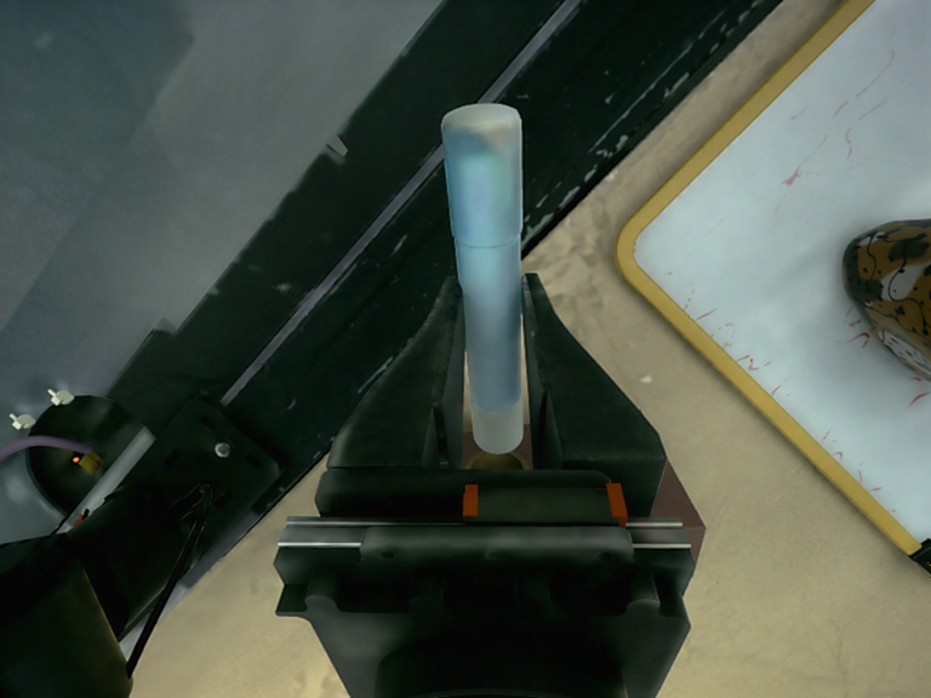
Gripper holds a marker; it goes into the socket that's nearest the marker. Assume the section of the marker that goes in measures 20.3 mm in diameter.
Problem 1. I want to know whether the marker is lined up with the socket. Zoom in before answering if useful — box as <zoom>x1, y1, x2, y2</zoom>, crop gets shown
<zoom>380, 290, 700, 610</zoom>
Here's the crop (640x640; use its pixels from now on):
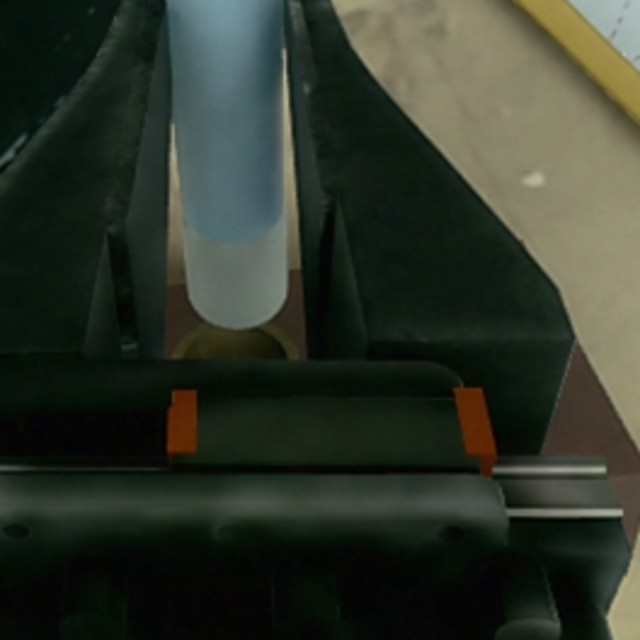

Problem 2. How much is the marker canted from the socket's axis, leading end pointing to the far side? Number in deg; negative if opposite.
4

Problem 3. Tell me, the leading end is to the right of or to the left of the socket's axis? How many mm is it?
Right, 2.1 mm

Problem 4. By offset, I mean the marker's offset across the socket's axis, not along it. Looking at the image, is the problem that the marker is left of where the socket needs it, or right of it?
It's right of it.

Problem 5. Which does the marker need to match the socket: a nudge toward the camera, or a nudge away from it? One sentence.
It needs a nudge toward the camera.

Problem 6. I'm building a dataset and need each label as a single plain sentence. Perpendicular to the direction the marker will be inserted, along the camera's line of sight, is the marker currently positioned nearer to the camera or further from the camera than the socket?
It is positioned further from the camera.

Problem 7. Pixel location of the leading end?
(237, 294)

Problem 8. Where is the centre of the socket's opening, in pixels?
(234, 364)

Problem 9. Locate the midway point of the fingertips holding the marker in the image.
(223, 38)

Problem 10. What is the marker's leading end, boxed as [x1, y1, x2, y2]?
[189, 258, 286, 332]

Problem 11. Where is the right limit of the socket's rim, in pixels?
(288, 359)

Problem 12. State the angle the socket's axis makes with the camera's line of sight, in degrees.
42°

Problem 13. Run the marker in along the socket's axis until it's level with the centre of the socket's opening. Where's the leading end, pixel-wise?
(243, 355)

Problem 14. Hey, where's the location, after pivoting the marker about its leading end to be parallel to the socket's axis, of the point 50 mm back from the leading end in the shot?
(219, 94)

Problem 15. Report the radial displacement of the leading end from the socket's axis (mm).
3.0 mm
